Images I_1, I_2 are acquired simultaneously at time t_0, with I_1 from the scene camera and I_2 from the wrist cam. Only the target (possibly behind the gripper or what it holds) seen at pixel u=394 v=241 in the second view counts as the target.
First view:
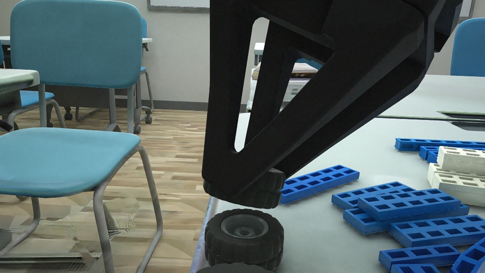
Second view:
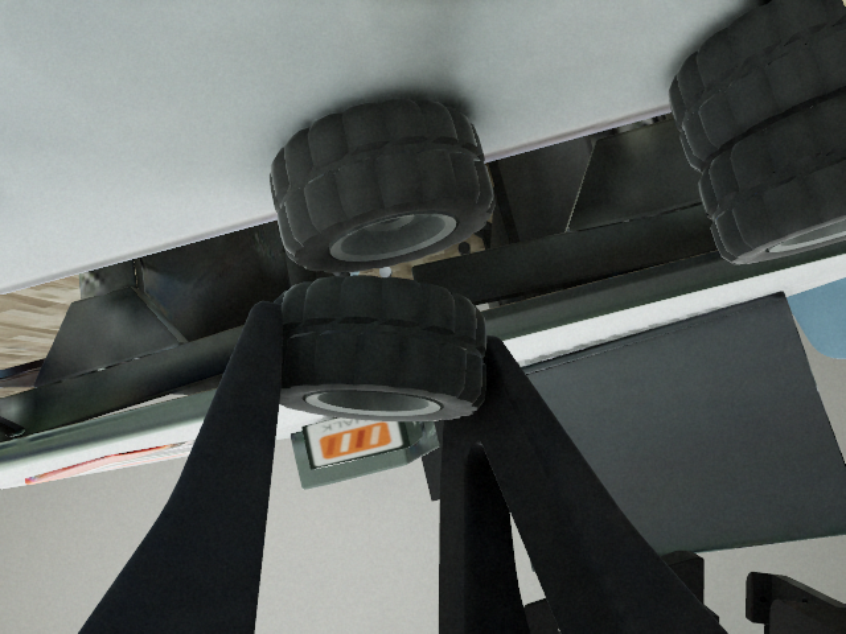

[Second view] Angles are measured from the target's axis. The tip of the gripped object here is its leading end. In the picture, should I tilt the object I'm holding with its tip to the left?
Yes

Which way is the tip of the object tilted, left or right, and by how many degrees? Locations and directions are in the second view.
Right, 16 degrees

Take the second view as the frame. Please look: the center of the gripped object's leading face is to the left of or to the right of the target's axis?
left

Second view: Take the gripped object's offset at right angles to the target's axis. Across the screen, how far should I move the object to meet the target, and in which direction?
4.3 mm to the right

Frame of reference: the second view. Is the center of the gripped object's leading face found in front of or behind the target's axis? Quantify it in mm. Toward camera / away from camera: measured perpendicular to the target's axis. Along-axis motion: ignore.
behind, 2.7 mm

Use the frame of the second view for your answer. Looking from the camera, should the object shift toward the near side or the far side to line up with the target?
Near side

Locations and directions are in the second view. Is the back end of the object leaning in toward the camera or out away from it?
toward
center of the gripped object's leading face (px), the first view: [240, 198]
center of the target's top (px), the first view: [244, 224]
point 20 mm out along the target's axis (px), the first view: [246, 175]
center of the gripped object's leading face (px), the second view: [380, 310]
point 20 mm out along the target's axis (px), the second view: [428, 380]
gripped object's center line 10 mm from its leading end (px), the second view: [375, 378]
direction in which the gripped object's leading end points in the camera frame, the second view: [0.05, -0.95, 0.31]
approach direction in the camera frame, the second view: [-0.24, -0.96, 0.16]
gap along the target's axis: 8.5 mm
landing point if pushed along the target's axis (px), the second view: [366, 254]
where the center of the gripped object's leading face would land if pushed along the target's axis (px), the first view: [239, 218]
